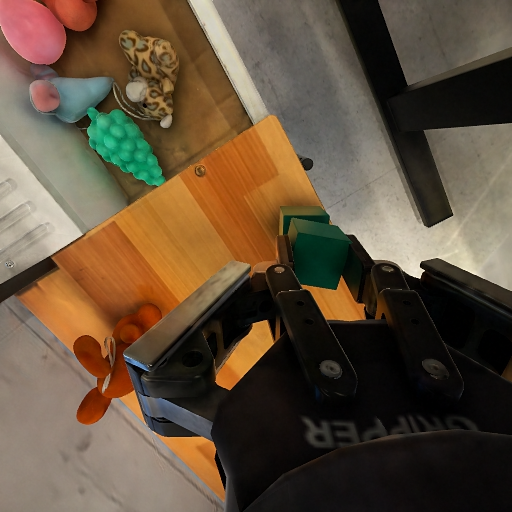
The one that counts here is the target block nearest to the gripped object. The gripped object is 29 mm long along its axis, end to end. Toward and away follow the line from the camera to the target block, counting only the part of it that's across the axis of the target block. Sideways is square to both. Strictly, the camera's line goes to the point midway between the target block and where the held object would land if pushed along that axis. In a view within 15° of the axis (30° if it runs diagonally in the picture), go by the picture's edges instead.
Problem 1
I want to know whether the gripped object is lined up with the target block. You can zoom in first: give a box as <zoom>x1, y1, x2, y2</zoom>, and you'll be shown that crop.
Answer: <zoom>270, 200, 370, 300</zoom>
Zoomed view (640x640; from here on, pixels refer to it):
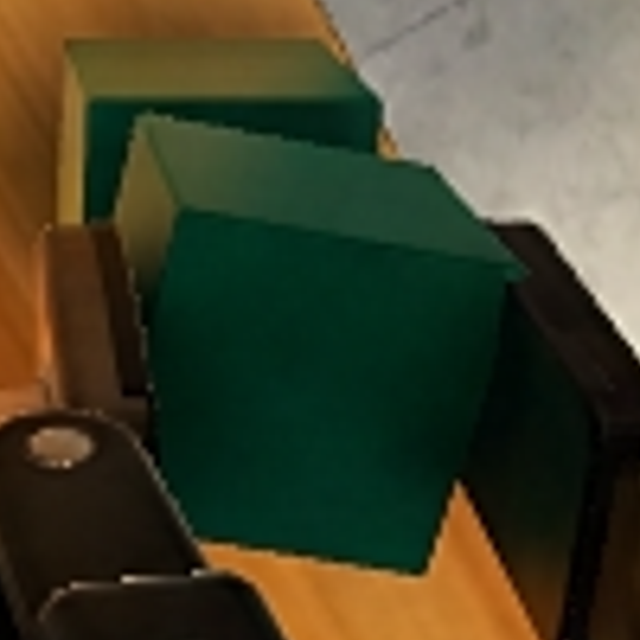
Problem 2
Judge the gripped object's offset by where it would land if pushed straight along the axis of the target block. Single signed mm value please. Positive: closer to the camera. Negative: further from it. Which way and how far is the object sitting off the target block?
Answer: -2
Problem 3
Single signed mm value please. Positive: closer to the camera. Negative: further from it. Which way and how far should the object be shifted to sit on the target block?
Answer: 2
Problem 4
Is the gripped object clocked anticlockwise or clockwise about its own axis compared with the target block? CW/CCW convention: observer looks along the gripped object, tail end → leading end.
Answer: Clockwise
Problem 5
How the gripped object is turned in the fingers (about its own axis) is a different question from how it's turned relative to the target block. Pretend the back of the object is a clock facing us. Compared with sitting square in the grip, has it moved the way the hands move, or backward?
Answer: It has moved the way the hands move, 11.9°.
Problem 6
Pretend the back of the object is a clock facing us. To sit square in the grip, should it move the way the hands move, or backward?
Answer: It should move backward, 11.9°.
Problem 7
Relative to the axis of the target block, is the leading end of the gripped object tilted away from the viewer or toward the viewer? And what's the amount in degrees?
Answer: Toward, 0.9°
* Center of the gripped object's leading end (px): (248, 279)
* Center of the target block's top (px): (226, 243)
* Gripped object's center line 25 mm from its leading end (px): (298, 382)
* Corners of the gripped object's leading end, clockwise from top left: (137, 110), (435, 164), (352, 437), (70, 390)
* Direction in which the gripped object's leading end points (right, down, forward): [0.00, -0.39, 0.92]
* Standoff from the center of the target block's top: 7 mm
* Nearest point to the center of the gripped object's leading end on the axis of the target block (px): (238, 266)
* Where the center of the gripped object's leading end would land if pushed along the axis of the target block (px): (236, 256)
